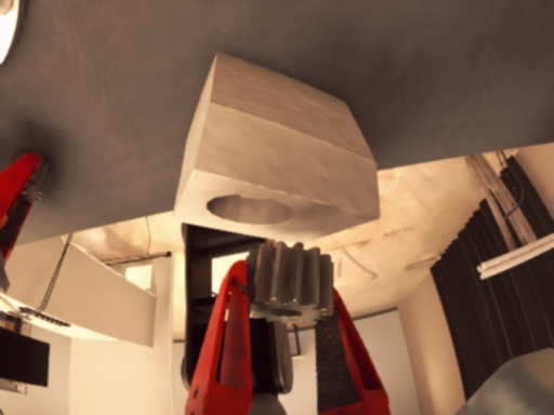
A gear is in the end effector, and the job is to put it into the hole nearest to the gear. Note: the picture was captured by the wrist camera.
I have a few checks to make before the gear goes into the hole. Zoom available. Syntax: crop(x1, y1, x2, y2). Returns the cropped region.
crop(160, 100, 460, 400)
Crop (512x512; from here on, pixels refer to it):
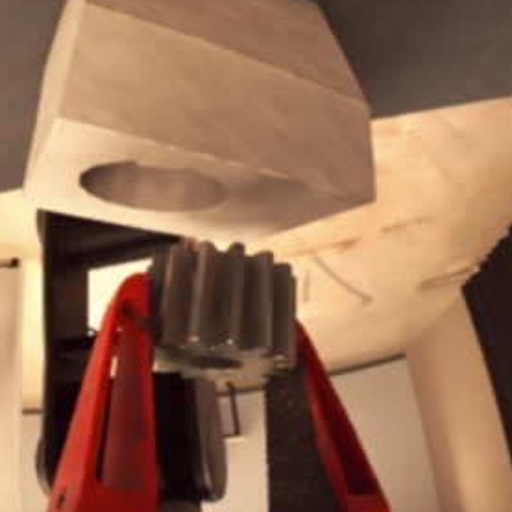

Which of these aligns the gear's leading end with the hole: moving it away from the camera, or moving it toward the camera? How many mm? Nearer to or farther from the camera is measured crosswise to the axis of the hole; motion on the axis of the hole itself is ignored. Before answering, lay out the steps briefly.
Leading end at [221, 276], hole at [153, 190]
Gap along the axis ≈ 22.4 mm
Pushed straight in, it lands at [225, 200]
Its miss has a component of 5.1 px away from the camera
Scale that way ≈ 1.08 px/mm
Offset = 5.1 / 1.08 = 4.7 mm
Answer: 4.7 mm toward

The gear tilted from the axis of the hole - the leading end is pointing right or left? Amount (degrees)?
3 degrees right

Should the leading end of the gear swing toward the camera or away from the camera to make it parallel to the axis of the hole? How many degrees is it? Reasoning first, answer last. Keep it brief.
If it were straight, the gear would be seen about 82° from end-on
It's seen about 65° from end-on
Its rear end leans 82 - 65 = 17° toward the camera, so its leading end points away from the camera
Answer: 17 degrees toward

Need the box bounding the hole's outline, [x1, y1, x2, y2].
[78, 161, 228, 212]

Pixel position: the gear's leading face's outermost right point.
[294, 284]

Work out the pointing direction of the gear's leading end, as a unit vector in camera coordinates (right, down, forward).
[0.10, -0.80, 0.59]

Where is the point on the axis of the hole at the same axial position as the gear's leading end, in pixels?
[145, 268]
